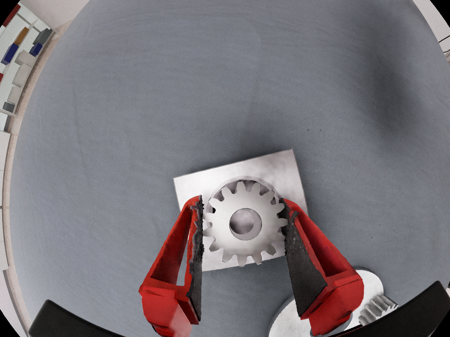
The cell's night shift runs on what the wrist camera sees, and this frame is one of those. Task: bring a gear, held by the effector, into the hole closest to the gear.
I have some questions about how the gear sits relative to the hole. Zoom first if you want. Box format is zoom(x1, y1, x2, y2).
zoom(190, 120, 350, 280)
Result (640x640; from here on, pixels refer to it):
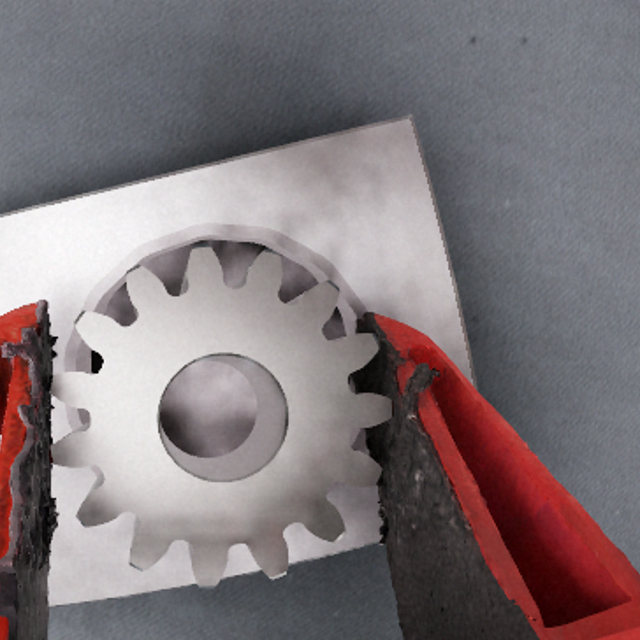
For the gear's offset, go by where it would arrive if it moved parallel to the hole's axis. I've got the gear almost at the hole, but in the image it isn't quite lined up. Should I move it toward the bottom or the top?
top
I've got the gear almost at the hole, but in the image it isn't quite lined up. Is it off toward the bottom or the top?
bottom
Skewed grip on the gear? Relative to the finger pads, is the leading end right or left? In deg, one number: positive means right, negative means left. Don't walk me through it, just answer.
0
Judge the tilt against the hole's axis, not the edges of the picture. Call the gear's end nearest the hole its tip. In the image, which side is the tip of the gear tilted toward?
Left
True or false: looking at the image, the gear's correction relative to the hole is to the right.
True
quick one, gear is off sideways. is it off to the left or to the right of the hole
to the left
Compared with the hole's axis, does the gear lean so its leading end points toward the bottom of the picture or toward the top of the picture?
Down
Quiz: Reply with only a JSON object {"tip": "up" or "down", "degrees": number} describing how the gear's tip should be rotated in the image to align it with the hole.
{"tip": "up", "degrees": 9}
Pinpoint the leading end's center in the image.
(208, 409)
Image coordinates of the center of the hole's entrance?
(222, 383)
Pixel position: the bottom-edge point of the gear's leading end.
(207, 544)
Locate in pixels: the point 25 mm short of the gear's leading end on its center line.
(223, 417)
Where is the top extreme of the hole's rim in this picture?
(222, 234)
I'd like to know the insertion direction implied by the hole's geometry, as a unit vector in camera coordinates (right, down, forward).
[0.09, 0.10, 0.99]
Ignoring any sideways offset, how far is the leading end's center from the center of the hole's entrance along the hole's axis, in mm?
Can't tell exactly when looking along the axis: about 0 to 7 mm. A look from the side would settle it.
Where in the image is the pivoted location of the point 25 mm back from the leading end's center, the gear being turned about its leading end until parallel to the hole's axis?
(207, 448)
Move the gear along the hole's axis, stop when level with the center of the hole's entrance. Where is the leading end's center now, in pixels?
(208, 404)
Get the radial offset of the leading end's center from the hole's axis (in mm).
4.1 mm
